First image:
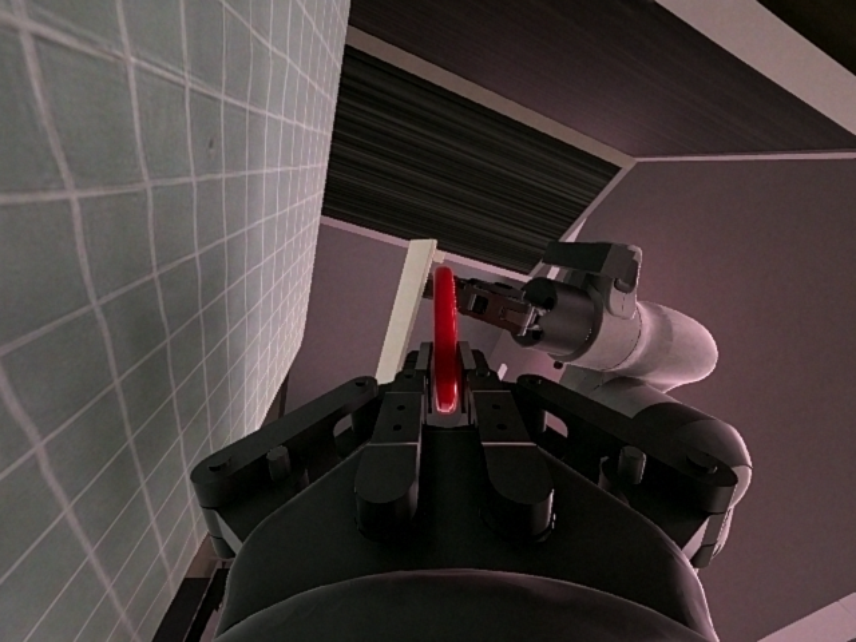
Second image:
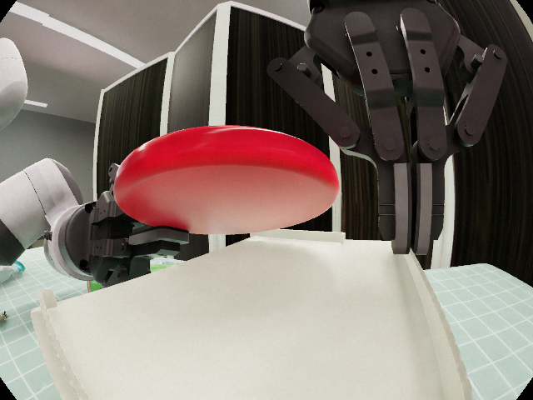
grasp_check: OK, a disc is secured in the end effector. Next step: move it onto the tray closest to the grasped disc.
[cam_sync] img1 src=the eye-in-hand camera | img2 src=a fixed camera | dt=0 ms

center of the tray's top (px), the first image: [398, 331]
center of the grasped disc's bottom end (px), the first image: [435, 339]
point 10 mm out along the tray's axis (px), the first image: [410, 334]
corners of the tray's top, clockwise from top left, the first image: [414, 237], [438, 241], [377, 455], [377, 380]
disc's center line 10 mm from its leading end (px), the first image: [450, 338]
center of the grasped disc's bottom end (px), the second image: [226, 215]
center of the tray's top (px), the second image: [282, 280]
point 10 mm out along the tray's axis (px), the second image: [282, 254]
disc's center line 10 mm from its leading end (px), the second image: [226, 193]
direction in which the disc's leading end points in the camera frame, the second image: [0.08, 0.94, -0.33]
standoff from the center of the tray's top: 0.0215 m
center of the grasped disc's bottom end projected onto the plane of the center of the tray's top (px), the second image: [229, 261]
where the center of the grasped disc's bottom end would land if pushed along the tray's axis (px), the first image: [405, 332]
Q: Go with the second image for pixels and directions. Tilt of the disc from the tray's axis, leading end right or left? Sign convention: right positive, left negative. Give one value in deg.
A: 1
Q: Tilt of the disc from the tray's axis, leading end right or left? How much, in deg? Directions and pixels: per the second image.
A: 1° right
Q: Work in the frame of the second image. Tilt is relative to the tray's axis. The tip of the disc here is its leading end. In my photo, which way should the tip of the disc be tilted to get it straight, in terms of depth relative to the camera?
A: Away from the camera
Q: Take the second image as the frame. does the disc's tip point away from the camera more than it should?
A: no
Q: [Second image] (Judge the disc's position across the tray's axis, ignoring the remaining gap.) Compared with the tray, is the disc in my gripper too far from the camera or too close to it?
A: It's too far from the camera.
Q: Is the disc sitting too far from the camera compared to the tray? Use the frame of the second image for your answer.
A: Yes
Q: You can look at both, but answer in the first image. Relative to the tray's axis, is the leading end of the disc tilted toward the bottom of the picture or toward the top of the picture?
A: down
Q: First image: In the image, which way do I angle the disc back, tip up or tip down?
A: Tip up
